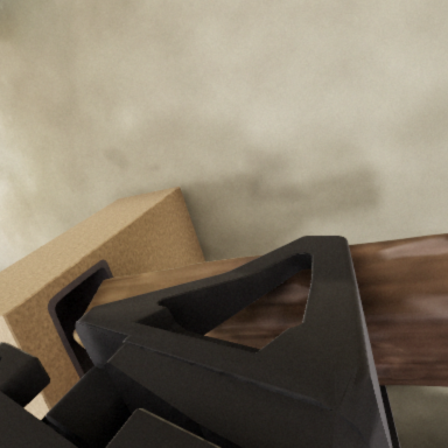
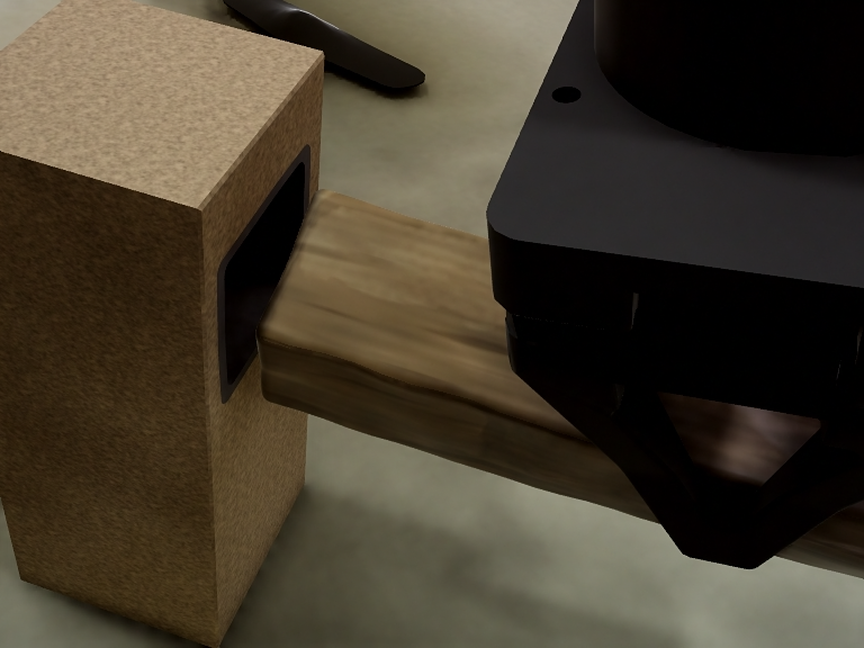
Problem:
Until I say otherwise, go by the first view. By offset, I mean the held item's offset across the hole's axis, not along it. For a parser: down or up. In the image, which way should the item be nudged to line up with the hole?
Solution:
up
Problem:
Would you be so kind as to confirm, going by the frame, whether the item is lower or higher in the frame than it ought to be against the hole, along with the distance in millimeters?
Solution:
Lower, 3.5 mm
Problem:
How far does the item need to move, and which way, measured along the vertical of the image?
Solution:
3.5 mm toward the top
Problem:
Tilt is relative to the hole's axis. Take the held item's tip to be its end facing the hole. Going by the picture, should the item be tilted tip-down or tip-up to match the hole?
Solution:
tip-up
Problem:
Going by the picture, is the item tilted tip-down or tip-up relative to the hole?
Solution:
tip-down
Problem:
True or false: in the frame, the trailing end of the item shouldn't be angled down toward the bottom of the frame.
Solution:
False
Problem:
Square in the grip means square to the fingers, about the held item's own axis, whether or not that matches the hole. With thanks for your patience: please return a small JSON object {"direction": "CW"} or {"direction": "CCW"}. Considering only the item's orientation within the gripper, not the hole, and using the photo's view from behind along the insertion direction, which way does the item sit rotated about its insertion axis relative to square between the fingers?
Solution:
{"direction": "CCW"}
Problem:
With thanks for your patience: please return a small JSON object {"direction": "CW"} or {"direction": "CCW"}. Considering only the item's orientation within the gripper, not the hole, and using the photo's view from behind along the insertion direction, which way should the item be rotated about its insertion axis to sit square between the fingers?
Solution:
{"direction": "CW"}
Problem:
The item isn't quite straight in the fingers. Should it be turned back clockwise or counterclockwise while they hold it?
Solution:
It should be turned back clockwise, 13 degrees.
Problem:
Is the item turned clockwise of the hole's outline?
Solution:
No.
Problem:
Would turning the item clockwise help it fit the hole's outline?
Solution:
Yes.
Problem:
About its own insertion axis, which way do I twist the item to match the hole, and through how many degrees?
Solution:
Clockwise, through 18 degrees.
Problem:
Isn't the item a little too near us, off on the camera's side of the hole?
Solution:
No
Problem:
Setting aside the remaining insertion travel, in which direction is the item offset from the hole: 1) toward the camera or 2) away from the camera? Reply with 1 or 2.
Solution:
2
